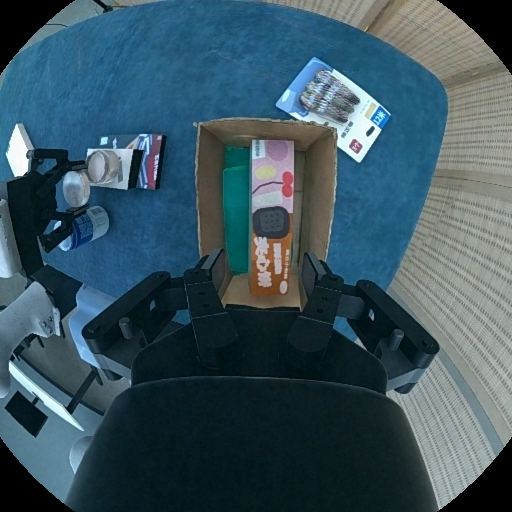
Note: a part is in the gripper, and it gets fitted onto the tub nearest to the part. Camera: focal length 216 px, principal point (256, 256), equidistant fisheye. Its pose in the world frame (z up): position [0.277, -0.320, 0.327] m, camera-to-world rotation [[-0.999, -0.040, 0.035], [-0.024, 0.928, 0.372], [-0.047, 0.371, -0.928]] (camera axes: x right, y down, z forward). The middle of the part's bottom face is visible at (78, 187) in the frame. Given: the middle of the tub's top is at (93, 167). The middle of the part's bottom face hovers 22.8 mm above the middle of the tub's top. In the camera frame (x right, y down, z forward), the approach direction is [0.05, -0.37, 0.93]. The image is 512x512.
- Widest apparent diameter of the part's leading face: 37 px
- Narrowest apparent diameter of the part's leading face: 22 px
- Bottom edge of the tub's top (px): (94, 183)
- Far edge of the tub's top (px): (83, 168)
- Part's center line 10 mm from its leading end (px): (74, 188)
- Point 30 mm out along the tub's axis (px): (80, 168)
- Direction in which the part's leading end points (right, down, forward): [0.08, -0.44, 0.89]
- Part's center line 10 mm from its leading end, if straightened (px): (74, 188)
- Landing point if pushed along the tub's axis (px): (88, 185)
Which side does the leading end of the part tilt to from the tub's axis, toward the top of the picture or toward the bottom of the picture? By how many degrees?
Up, 5 deg
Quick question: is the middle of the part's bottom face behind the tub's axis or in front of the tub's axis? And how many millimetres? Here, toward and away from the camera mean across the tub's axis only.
Can't tell exactly from this view: probably between 6 mm behind and 17 mm behind. A closer look or another angle would help.
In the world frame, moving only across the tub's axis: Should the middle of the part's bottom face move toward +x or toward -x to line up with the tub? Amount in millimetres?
Can't tell exactly from this view: probably between 22 mm -x and 12 mm -x. A closer look or another angle would help.
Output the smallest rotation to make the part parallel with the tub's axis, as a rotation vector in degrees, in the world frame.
[4, -2, 0]
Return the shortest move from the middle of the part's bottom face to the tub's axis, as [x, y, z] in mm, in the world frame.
[-16.6, -27.9, 0.0]
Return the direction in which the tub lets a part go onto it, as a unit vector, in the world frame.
[0.00, 0.00, -1.00]
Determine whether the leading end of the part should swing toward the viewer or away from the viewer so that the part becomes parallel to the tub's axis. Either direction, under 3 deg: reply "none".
none
